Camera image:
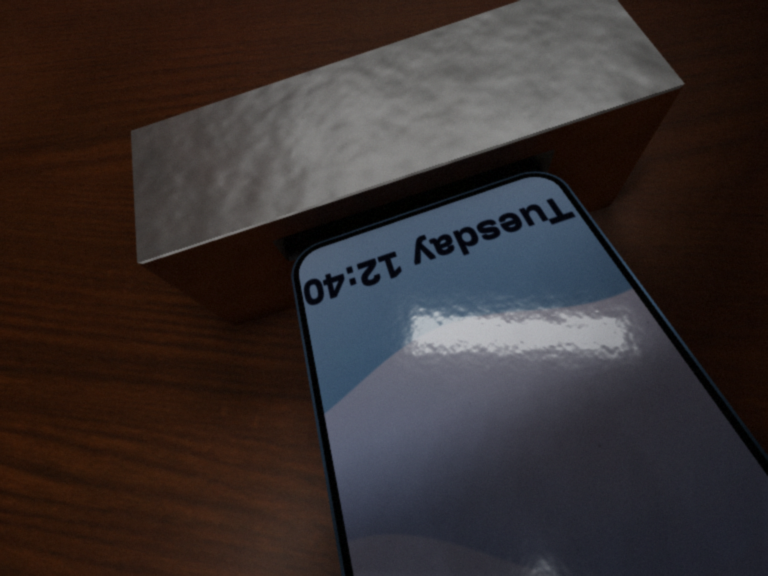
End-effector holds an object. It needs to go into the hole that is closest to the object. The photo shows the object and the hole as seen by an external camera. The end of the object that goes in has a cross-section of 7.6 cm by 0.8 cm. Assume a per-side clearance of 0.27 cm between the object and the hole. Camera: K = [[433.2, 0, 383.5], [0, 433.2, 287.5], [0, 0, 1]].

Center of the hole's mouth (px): [414, 208]
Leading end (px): [420, 216]
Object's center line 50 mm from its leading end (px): [489, 380]
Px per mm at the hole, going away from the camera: 1.9
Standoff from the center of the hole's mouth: 5 mm
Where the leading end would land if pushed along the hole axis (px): [415, 203]
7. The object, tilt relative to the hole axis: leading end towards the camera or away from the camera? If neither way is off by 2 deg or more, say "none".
Away
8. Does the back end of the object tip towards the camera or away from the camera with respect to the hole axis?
Towards
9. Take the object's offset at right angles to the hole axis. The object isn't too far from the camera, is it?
No, it isn't.
